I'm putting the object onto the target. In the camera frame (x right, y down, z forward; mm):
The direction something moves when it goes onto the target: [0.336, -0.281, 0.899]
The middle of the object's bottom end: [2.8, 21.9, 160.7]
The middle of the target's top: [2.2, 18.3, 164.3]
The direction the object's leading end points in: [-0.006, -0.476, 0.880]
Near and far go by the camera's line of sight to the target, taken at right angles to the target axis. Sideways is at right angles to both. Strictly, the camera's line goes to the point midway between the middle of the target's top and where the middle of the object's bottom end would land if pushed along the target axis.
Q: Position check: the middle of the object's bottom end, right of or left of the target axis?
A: right

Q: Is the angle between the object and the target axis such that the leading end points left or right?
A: left

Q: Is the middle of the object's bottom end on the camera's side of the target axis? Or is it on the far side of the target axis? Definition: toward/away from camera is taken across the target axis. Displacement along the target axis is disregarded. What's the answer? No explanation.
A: far side
